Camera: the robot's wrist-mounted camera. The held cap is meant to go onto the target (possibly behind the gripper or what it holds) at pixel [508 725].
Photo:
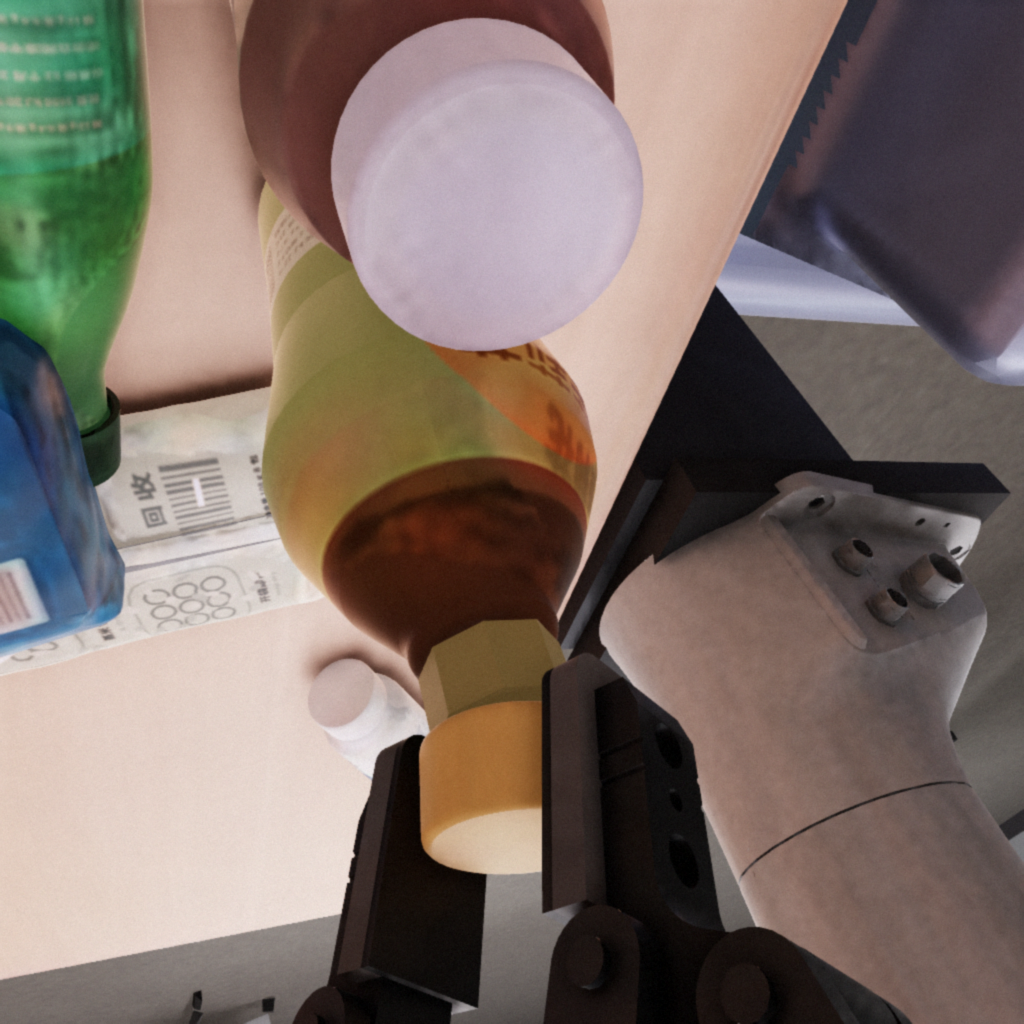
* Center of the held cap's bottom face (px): x=514, y=743
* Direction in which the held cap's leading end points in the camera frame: [-0.07, -0.75, 0.66]
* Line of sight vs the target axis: 64 degrees
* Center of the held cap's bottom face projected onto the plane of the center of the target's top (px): x=508, y=724
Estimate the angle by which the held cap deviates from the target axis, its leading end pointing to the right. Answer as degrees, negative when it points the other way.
11
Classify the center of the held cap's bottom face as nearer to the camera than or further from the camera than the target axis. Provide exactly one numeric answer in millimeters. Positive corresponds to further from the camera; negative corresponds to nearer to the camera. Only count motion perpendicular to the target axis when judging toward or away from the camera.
-0.3
